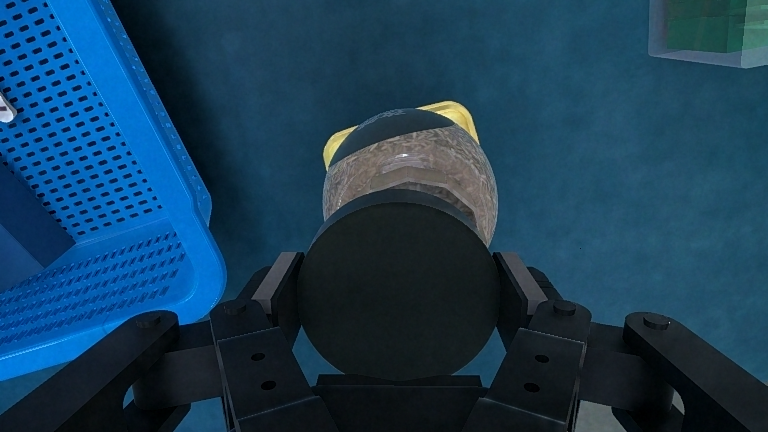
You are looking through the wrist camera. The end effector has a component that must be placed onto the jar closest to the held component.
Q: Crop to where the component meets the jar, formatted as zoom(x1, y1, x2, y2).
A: zoom(260, 90, 580, 410)
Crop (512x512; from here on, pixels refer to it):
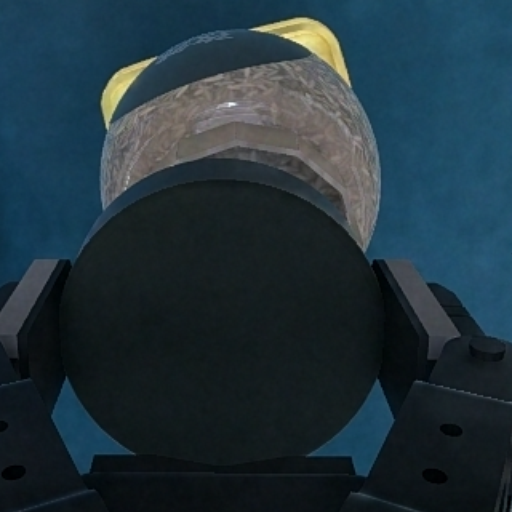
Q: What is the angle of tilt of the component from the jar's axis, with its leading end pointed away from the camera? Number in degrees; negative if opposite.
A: 5
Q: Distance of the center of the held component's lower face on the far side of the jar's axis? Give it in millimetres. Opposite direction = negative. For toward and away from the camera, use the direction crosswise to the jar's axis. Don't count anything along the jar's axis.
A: 0.5
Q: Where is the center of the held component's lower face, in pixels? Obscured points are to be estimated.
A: [220, 298]
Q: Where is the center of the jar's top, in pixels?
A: [245, 252]
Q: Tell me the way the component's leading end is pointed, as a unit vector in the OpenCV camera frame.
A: [0.02, -0.30, 0.95]
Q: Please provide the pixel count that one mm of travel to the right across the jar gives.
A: 4.2
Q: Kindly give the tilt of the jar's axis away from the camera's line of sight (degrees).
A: 26
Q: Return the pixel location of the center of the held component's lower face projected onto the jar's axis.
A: [248, 294]
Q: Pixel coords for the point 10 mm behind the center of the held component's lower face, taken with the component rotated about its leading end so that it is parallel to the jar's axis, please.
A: [220, 322]
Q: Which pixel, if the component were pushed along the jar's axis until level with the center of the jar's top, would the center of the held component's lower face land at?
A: [220, 255]
